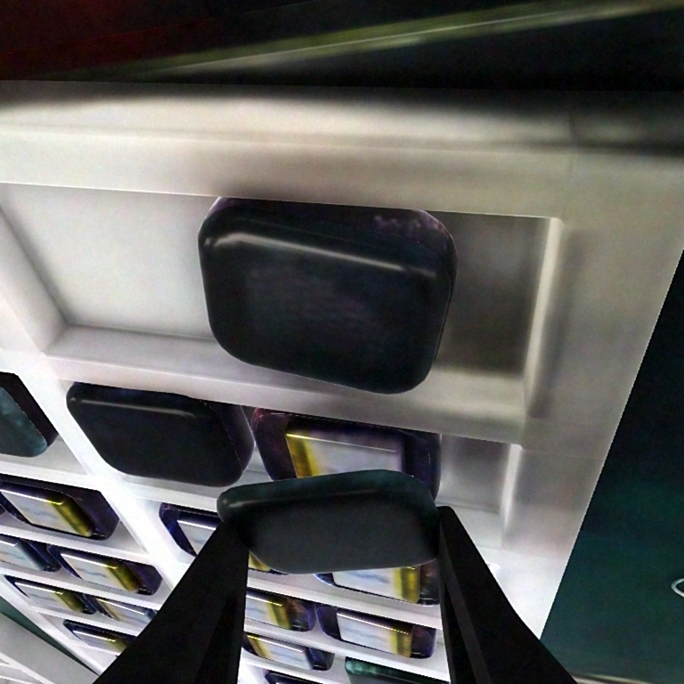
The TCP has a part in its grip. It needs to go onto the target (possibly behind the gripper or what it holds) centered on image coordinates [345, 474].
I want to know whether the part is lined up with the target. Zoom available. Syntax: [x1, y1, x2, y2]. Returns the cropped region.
[140, 314, 510, 684]
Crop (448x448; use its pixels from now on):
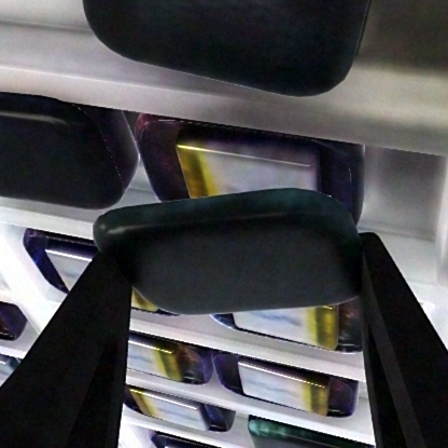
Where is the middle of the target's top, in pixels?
[248, 193]
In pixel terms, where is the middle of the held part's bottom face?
[235, 252]
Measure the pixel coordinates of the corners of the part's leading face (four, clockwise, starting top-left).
[71, 212], [337, 179], [382, 289], [160, 306]
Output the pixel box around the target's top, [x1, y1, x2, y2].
[171, 144, 320, 238]
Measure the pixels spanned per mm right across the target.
4.8
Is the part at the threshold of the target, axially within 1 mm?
No
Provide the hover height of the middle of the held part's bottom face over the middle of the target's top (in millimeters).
17.7 mm
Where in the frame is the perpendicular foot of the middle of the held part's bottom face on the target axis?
[226, 272]
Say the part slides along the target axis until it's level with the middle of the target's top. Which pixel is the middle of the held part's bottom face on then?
[257, 172]
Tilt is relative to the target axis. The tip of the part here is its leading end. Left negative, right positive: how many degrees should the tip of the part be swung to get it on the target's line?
10°
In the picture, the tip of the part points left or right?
left
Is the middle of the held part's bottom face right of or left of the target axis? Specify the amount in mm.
Right, 0.6 mm
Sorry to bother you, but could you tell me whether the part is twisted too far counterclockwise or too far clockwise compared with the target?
Counterclockwise
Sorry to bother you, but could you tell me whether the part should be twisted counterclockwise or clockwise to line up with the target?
Clockwise
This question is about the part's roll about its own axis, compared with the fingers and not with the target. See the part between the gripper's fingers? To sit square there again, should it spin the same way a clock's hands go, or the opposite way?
It should spin the same way as a clock's hands, by 15°.
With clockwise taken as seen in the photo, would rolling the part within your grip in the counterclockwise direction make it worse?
Yes
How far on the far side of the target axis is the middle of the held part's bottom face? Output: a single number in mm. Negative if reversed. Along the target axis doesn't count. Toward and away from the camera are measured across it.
-8.6
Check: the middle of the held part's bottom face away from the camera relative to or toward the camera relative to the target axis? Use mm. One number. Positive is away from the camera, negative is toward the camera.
-8.6
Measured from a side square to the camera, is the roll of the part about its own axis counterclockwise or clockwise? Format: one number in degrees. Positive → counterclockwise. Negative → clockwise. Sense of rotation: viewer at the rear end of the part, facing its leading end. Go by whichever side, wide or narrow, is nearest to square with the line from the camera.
21
